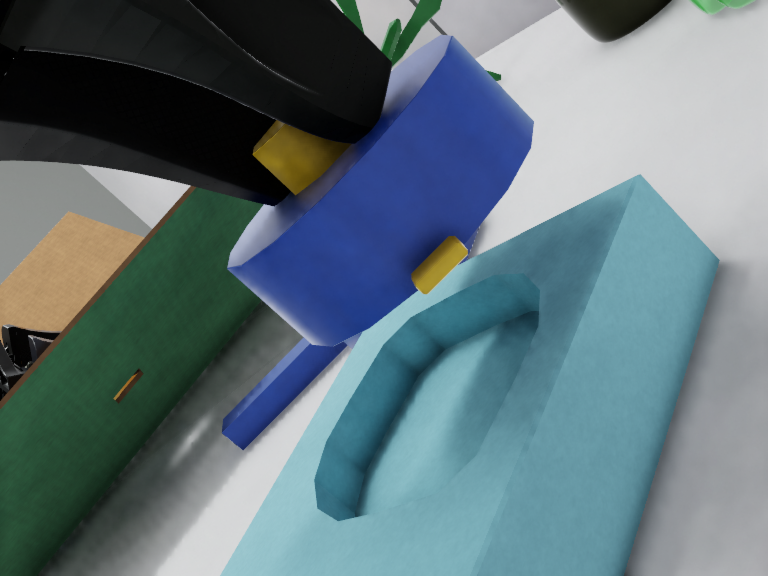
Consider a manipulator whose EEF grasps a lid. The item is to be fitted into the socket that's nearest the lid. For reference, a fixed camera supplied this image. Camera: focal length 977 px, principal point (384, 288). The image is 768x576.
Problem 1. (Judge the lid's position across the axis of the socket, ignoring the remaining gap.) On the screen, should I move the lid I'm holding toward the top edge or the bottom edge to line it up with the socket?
bottom
